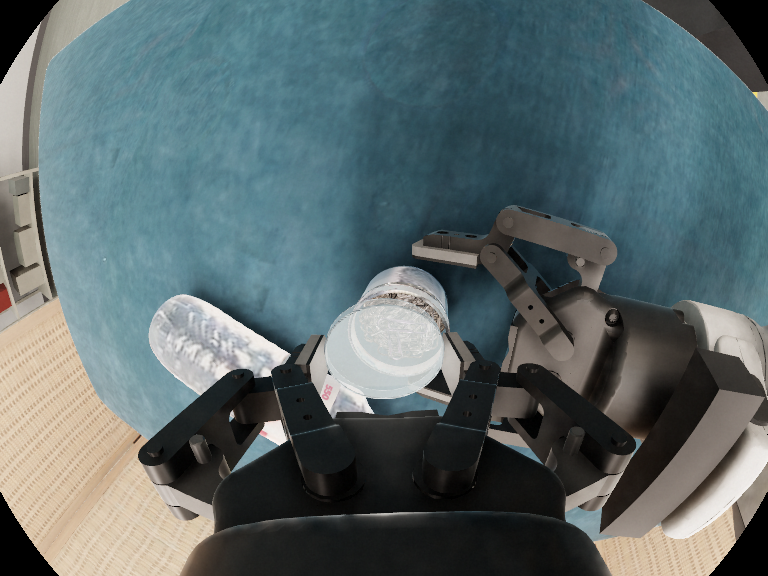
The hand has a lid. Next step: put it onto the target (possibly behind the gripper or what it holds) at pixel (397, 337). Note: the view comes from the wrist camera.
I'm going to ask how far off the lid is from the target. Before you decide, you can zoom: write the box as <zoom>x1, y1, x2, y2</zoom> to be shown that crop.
<zoom>260, 230, 480, 450</zoom>
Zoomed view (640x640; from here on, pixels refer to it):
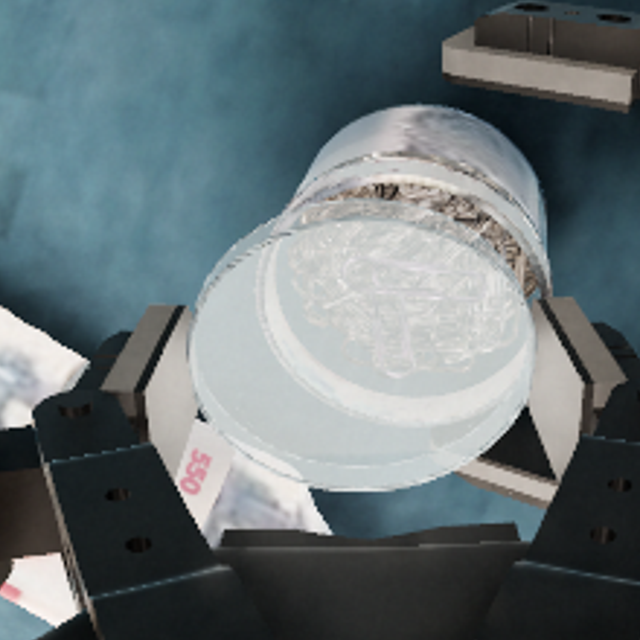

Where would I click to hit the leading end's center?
(361, 347)

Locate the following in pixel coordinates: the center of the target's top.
(400, 312)

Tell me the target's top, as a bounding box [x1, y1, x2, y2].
[256, 173, 551, 428]

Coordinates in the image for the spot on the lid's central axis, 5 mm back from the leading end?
(361, 365)

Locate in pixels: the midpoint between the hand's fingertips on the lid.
(362, 357)

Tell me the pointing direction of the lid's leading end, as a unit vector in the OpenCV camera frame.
[-0.02, -0.44, 0.90]

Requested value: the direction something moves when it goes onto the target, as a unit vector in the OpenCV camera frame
[0.17, -0.39, 0.91]

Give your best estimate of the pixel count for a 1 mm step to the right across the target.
5.2

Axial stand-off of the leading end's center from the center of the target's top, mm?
11.8 mm

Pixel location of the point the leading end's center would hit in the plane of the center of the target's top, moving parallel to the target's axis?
(371, 313)

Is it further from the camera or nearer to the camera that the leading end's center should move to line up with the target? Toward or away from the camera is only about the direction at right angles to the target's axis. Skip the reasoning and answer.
Nearer

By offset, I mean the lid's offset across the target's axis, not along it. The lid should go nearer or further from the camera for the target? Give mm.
Nearer, 1.9 mm.

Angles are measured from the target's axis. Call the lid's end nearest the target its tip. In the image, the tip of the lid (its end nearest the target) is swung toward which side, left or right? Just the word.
left
